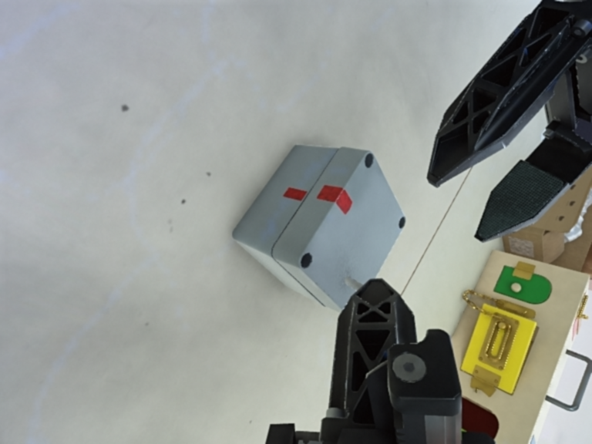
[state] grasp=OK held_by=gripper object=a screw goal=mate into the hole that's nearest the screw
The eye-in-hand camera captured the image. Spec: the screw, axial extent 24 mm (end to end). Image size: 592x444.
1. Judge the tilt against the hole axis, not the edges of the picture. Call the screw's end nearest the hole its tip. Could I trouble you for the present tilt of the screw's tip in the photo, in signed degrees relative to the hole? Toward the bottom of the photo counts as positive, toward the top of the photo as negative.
-8.3°
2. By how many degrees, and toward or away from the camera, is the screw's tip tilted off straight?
8.1 degrees, away from the camera.
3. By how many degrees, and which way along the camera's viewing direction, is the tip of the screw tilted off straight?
8.1° away from the camera
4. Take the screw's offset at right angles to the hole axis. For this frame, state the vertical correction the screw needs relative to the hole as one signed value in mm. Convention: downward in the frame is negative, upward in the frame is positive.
+1.0 mm
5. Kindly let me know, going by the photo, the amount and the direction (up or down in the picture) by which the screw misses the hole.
Down, 1.0 mm
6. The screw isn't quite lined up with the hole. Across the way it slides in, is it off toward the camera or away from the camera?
away
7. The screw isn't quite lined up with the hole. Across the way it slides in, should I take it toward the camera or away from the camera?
toward
